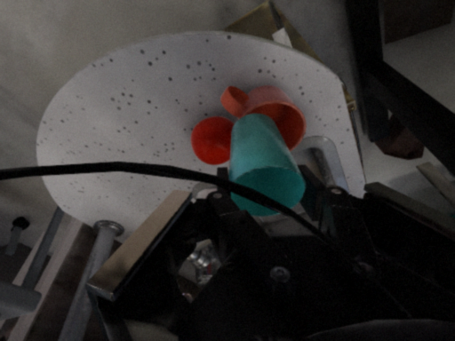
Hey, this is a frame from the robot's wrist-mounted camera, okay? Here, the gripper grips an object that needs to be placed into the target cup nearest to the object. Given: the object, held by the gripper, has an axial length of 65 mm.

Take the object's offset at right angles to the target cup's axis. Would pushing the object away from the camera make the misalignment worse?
No
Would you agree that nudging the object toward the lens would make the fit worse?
Yes
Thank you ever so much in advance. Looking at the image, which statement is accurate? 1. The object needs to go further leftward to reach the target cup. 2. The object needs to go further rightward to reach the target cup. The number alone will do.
2
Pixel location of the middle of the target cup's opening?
(270, 132)
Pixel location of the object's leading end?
(253, 132)
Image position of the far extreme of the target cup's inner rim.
(274, 156)
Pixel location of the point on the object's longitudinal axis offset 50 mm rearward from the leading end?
(262, 176)
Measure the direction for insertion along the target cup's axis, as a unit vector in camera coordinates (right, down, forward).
[-0.02, -0.70, 0.71]
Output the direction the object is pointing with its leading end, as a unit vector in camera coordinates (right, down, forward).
[-0.04, -0.70, 0.71]
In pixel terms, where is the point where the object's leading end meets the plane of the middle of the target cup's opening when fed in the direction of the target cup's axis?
(253, 130)
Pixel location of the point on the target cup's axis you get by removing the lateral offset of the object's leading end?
(271, 135)
